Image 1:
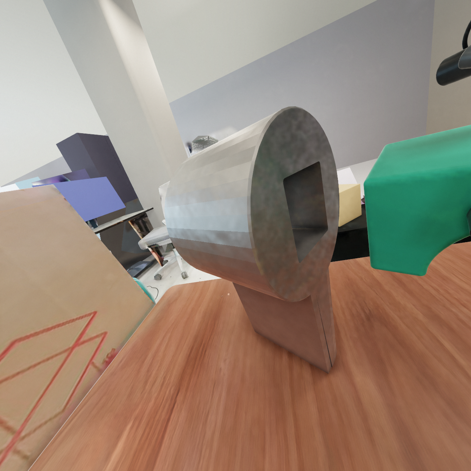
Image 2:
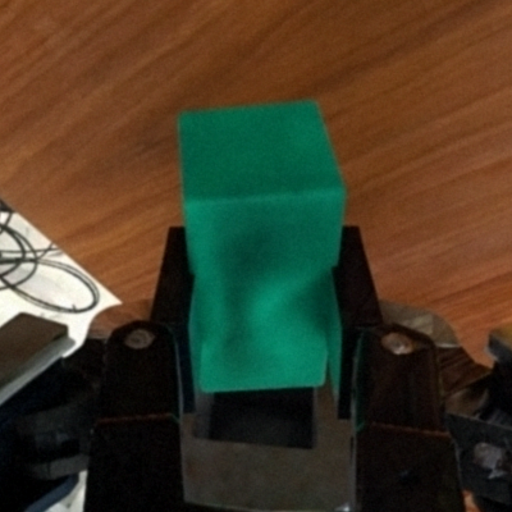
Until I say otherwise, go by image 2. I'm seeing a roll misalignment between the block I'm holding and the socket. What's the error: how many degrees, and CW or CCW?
10° CCW
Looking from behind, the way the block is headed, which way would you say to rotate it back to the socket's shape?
Clockwise.
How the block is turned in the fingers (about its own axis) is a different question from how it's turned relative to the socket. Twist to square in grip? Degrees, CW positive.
+6°
